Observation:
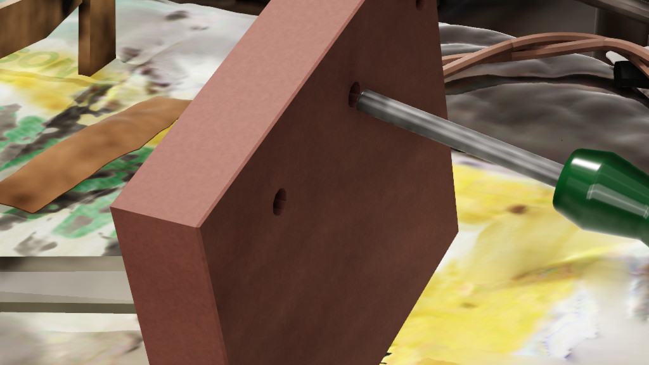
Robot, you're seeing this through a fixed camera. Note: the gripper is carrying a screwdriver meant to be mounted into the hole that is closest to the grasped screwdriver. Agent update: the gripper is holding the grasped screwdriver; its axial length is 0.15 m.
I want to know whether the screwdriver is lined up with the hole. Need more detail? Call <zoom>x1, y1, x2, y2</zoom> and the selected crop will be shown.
<zoom>330, 30, 490, 190</zoom>
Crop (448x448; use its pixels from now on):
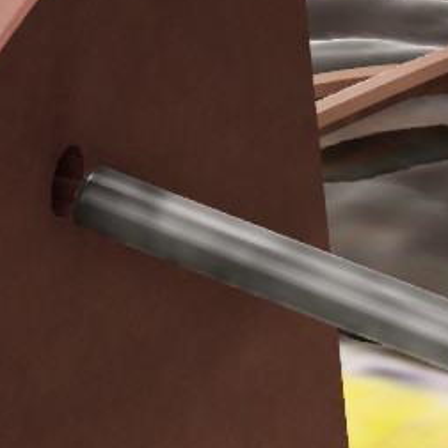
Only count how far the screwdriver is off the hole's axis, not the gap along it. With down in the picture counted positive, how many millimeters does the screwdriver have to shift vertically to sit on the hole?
-1 mm
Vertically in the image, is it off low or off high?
Low
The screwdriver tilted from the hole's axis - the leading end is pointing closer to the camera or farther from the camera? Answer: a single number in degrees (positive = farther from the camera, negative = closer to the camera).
-7
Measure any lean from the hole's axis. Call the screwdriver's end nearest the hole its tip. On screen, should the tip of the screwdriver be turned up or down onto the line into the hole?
down
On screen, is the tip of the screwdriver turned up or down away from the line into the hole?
up
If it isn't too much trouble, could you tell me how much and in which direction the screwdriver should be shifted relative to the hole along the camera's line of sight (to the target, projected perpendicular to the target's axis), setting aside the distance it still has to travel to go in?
1 mm toward the camera
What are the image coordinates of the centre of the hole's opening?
(67, 182)
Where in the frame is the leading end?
(83, 193)
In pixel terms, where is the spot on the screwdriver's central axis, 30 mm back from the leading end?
(430, 327)
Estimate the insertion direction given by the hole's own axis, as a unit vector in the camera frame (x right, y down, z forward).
[-0.90, -0.20, 0.39]
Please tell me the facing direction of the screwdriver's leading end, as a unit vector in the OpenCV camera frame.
[-0.89, -0.36, 0.27]
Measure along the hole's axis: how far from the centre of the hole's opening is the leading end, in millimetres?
1 mm
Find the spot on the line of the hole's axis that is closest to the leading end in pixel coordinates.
(81, 185)
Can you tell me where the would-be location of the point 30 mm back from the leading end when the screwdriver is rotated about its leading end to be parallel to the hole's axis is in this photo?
(435, 266)
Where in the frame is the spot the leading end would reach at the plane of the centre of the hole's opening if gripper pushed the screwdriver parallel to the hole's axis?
(68, 190)
